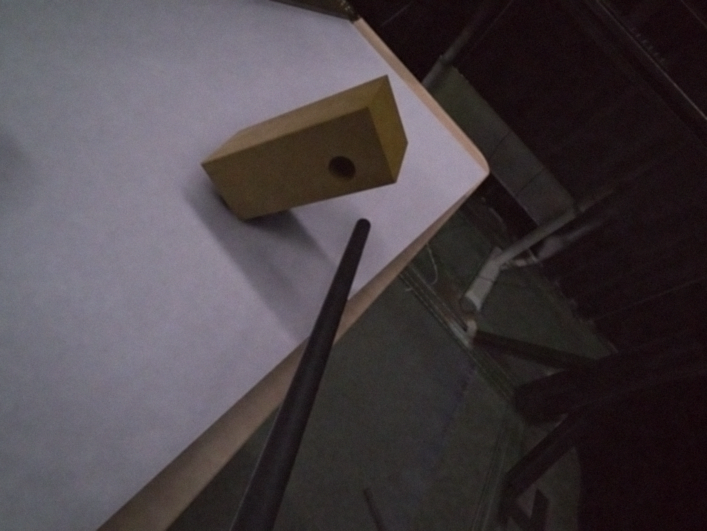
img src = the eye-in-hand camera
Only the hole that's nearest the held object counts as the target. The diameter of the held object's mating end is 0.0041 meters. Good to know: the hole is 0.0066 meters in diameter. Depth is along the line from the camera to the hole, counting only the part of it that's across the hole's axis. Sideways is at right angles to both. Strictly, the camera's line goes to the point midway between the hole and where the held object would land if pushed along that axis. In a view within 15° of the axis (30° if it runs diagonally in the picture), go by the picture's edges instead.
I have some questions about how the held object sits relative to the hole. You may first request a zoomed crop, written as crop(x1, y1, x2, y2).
crop(240, 130, 430, 320)
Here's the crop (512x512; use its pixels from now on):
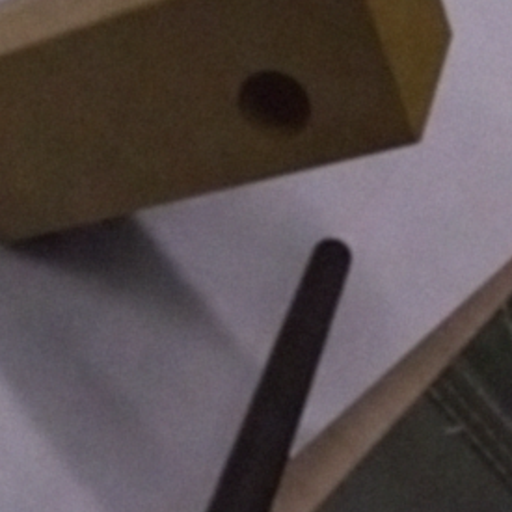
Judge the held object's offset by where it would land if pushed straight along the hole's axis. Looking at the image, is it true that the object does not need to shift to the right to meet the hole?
Yes
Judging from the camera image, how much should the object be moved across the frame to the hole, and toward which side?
10.2 mm toward the left
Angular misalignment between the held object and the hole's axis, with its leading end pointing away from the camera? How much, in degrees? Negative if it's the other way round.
+1.0
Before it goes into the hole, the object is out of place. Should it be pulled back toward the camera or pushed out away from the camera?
Pulled back
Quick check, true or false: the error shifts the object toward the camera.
False
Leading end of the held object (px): [334, 250]
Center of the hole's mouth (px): [274, 105]
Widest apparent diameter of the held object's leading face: 41 px
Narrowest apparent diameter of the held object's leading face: 33 px
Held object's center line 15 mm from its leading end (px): [296, 352]
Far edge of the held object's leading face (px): [326, 264]
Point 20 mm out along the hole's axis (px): [202, 236]
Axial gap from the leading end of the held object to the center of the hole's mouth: 1.6 mm
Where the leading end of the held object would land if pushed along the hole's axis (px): [337, 240]
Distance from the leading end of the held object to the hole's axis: 14.5 mm
